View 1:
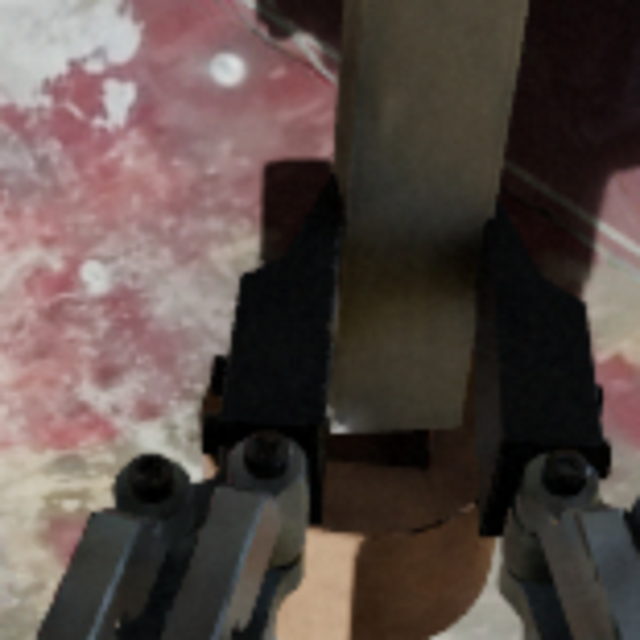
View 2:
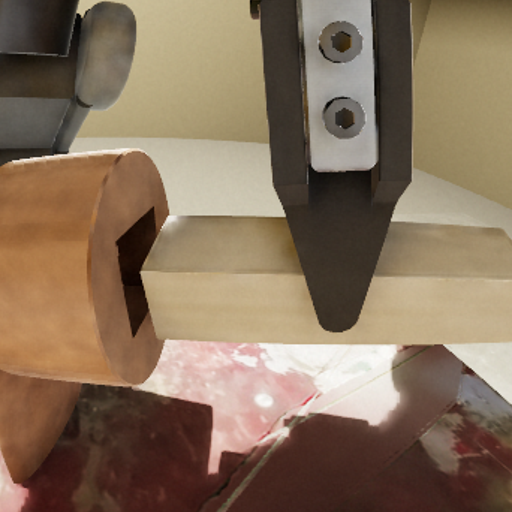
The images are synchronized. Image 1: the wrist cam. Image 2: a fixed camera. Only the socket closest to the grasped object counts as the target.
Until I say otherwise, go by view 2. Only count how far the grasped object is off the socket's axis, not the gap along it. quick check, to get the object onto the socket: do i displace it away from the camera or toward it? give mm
away from the camera, 4.9 mm
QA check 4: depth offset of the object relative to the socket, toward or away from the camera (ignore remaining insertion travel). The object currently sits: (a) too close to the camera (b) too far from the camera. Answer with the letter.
a
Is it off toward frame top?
No
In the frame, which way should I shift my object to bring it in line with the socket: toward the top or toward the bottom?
top
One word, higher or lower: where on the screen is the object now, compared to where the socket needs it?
lower
